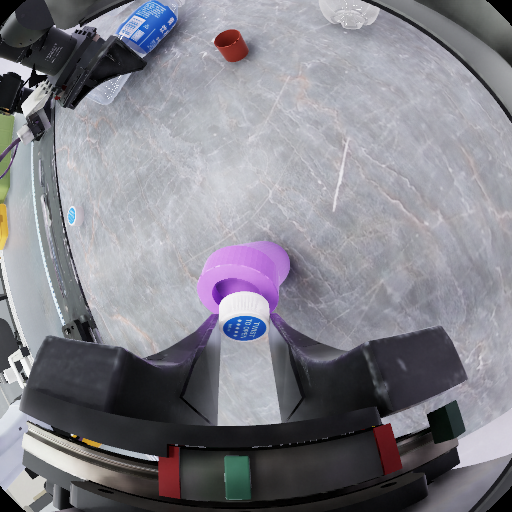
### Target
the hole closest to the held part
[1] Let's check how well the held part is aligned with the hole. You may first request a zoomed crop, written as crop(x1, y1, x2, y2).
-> crop(190, 240, 310, 360)
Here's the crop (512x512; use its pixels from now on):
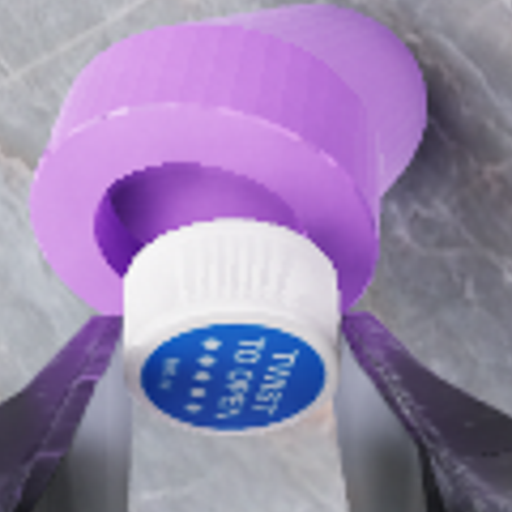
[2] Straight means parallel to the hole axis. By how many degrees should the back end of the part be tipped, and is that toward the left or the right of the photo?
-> 9.1°, toward the left.
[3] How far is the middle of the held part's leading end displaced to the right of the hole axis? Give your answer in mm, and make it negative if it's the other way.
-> 5.9
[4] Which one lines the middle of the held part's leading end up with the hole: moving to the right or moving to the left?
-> Left
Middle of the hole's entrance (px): [199, 243]
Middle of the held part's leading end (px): [230, 292]
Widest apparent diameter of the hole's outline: 218 px
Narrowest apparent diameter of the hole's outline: 145 px
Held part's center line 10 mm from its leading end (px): [232, 347]
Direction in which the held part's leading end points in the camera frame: [-0.06, -0.60, 0.80]
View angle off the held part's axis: 49.7°
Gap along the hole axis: 8.9 mm
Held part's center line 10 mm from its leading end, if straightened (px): [220, 347]
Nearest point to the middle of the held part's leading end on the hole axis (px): [189, 288]
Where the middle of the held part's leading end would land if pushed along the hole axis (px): [238, 248]
